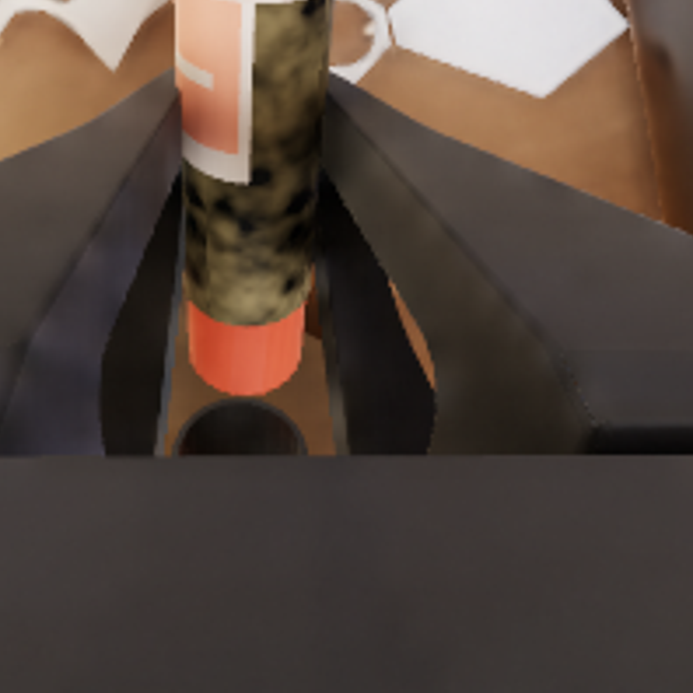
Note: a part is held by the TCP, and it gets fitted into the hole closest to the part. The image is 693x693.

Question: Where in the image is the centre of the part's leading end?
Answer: (245, 351)

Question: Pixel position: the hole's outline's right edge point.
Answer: (302, 458)

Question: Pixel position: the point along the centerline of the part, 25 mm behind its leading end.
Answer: (248, 224)

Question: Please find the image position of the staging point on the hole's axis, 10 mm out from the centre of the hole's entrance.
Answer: (241, 417)

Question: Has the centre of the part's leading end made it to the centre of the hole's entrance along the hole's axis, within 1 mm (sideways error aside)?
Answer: no

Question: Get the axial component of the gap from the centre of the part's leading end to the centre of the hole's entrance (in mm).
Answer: 23 mm

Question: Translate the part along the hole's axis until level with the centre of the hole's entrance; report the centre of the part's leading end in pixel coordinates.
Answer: (242, 444)

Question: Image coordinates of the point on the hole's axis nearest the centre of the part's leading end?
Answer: (242, 363)

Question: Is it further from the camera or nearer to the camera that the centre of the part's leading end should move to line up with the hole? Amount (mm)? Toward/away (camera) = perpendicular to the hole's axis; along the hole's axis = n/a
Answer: nearer, 2 mm

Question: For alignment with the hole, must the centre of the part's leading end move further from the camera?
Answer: no
